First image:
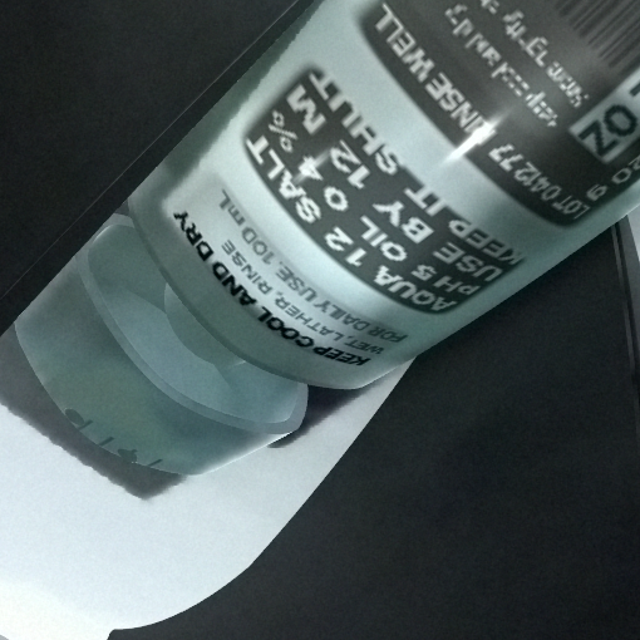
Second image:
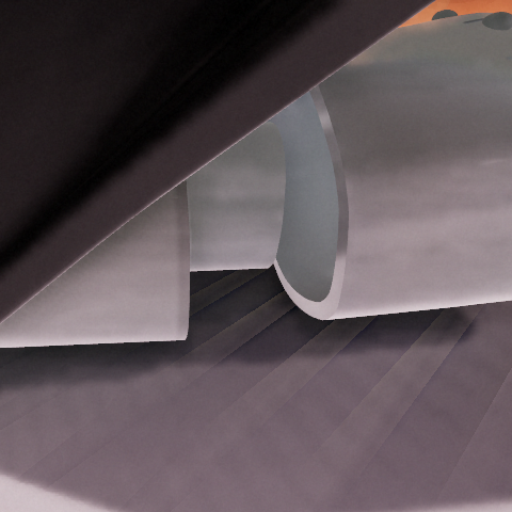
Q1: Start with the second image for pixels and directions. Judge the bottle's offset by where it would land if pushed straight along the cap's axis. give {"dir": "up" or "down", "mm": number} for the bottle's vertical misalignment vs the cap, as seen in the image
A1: {"dir": "down", "mm": 2.1}
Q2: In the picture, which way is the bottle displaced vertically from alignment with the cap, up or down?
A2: Down
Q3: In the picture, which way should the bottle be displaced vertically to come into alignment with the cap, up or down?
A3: Up
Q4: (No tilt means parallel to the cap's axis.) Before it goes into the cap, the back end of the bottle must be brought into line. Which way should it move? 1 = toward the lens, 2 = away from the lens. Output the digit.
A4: 2
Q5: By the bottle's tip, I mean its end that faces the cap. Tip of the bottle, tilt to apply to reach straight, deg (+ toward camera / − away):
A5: 4°
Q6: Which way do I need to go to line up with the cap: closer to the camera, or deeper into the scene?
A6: Closer to the camera.
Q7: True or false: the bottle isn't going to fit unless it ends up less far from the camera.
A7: True
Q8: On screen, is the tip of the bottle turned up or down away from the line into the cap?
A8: down
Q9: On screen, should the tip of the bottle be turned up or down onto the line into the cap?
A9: up
